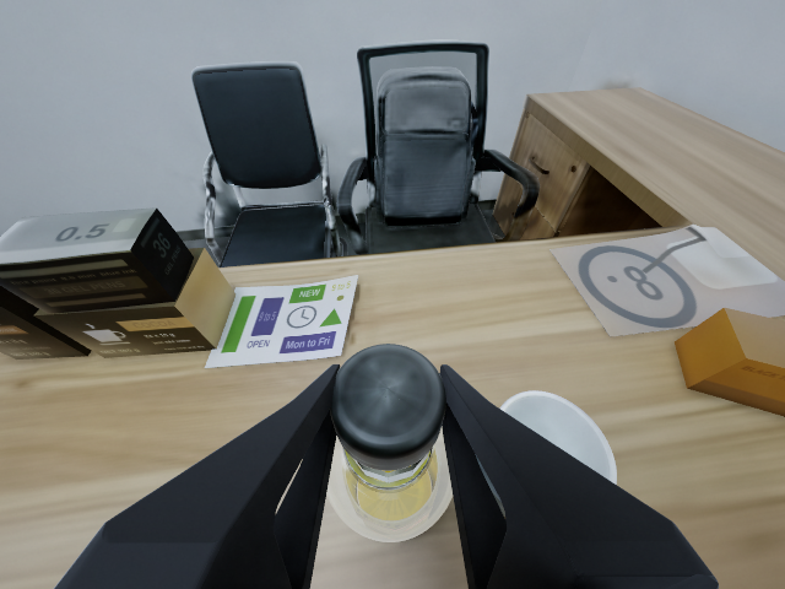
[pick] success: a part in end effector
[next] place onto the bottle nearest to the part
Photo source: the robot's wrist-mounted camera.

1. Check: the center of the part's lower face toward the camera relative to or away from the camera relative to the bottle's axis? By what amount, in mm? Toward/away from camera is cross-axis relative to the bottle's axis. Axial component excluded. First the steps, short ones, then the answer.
Bottom at (388, 410), bottle at (388, 423)
Gap along the axis ≈ 3.6 mm
Pushed straight on, it lands at (388, 413)
Its miss has a component of 10.0 px away from the camera
Scale that way ≈ 2.63 px/mm
Offset = 10.0 / 2.63 = 3.8 mm
=> away, 3.8 mm
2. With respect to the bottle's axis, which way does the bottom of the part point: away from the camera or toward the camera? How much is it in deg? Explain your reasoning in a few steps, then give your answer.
If it were straight, the part would be seen about 18° from end-on
It's seen about 23° from end-on
Its rear end leans 23 - 18 = 5° away from the camera, so its bottom points toward the camera
=> toward, 5°
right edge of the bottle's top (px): (434, 418)
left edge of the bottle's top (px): (342, 428)
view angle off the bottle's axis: 16°
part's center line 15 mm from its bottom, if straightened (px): (387, 396)
